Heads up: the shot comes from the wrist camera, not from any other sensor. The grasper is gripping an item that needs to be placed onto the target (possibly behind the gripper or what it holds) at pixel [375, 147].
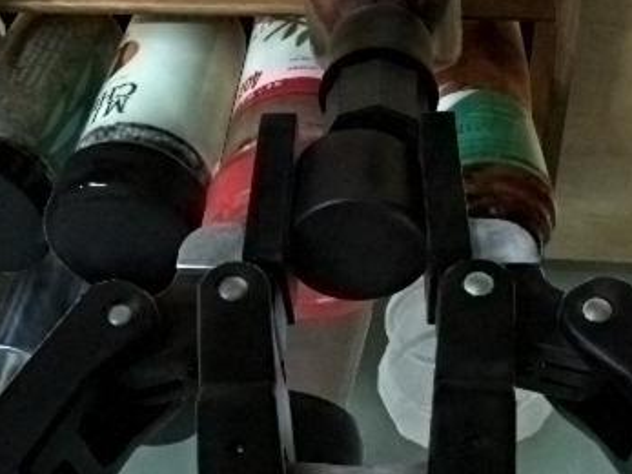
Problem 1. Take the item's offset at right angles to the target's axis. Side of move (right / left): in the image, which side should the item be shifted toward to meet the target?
Right
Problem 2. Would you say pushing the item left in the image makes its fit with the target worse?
Yes
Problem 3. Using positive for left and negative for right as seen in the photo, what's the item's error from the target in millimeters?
+3.0 mm
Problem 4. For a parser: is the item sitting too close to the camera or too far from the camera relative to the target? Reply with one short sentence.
It is too far from the camera.
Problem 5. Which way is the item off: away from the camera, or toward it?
away
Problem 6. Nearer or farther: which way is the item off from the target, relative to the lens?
Farther
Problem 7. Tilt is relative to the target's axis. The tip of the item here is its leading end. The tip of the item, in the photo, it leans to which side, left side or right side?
left
